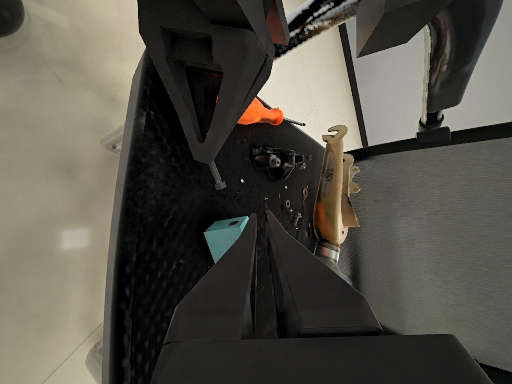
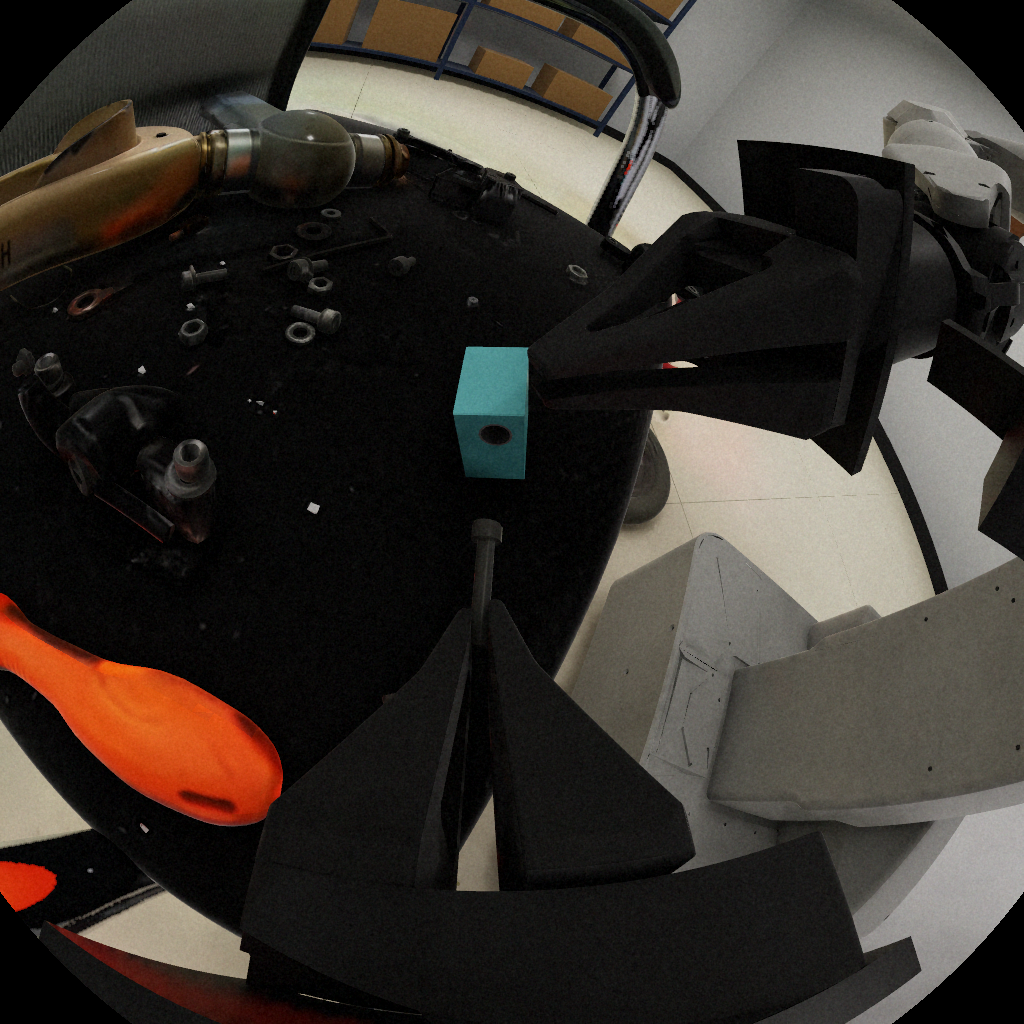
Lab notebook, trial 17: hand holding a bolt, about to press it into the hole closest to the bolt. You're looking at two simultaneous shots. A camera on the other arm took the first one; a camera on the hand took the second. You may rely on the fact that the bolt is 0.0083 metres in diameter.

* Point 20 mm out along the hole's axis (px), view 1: [226, 200]
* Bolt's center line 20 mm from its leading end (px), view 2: [480, 595]
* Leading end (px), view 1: [221, 188]
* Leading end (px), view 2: [487, 523]
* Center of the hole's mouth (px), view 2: [495, 435]
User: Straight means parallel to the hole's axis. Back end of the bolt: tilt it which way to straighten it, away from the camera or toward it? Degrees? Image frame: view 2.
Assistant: Toward the camera, 5°
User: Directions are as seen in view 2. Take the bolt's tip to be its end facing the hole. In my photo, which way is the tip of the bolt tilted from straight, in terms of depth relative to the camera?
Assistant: Toward the camera
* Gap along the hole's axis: 30.4 mm
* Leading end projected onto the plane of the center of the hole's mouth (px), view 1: [233, 223]
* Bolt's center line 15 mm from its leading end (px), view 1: [214, 171]
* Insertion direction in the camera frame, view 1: [0.27, 0.94, 0.19]
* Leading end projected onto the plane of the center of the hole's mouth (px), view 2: [496, 435]
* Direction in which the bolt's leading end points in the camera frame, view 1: [0.34, 0.93, 0.15]
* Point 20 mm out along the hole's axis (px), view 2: [489, 490]
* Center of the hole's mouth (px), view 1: [233, 223]
